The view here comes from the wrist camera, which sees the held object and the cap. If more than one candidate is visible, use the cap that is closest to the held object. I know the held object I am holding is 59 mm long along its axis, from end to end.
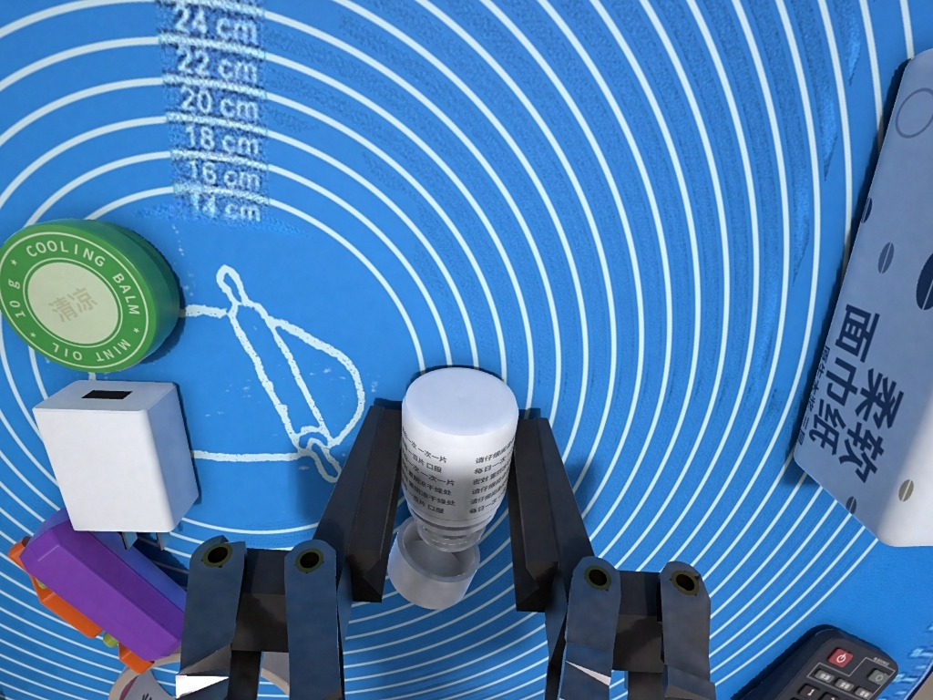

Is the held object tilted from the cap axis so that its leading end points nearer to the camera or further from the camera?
Further

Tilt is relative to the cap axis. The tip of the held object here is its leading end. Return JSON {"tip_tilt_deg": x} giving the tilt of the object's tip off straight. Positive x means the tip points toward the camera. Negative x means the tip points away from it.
{"tip_tilt_deg": -13}

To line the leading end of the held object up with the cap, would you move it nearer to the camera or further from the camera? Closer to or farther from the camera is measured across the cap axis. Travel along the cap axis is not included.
Nearer

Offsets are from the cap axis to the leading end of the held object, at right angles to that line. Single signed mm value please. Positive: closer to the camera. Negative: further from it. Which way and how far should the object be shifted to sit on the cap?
4.8

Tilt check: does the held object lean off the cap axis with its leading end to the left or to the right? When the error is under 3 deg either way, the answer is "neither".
Right

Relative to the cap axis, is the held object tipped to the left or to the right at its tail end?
Left

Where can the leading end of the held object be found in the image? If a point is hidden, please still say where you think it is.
[450, 522]

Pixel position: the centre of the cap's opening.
[439, 544]

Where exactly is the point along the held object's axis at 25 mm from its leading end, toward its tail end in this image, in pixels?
[454, 474]

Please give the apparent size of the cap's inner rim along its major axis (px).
76

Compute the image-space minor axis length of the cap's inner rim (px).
55

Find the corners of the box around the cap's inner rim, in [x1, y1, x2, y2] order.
[403, 516, 474, 576]

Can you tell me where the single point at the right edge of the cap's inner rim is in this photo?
[474, 561]

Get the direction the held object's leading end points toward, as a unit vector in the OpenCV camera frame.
[-0.08, 0.85, 0.52]

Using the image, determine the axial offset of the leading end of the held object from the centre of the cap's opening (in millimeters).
6.7

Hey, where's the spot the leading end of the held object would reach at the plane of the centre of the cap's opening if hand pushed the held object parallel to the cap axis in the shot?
[444, 536]

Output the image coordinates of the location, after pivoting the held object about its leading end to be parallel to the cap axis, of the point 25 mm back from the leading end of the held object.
[473, 470]
